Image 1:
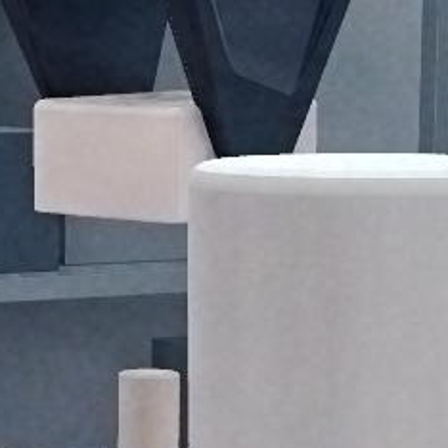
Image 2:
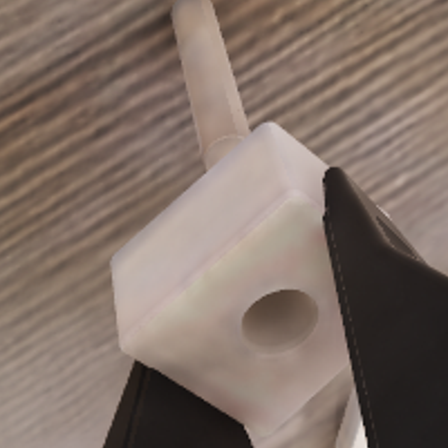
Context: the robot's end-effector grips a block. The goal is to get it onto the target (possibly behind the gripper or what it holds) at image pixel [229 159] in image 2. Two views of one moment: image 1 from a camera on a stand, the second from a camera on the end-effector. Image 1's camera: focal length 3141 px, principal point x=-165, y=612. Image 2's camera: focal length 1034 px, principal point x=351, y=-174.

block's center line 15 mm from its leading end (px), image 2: x=278, y=318
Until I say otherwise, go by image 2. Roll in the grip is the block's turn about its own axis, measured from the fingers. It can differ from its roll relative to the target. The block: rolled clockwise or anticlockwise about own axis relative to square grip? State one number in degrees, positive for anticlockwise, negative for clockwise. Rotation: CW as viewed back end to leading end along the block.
1
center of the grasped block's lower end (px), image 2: x=254, y=238
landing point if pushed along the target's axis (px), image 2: x=229, y=141
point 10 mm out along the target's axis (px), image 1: x=149, y=302
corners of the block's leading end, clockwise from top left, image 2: x=105, y=261, x=267, y=114, x=392, y=217, x=243, y=352
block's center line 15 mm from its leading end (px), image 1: x=175, y=103
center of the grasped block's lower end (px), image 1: x=175, y=210
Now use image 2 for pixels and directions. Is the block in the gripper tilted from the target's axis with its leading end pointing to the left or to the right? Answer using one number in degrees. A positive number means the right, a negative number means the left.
-1
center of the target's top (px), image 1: x=148, y=372
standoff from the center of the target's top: 23.1 mm
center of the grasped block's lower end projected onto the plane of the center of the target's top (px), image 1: x=172, y=372
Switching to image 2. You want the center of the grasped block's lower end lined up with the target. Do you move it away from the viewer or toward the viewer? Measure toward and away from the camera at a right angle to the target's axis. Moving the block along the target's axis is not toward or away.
away
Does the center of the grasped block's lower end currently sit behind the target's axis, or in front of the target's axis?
in front
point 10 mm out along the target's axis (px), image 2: x=239, y=198
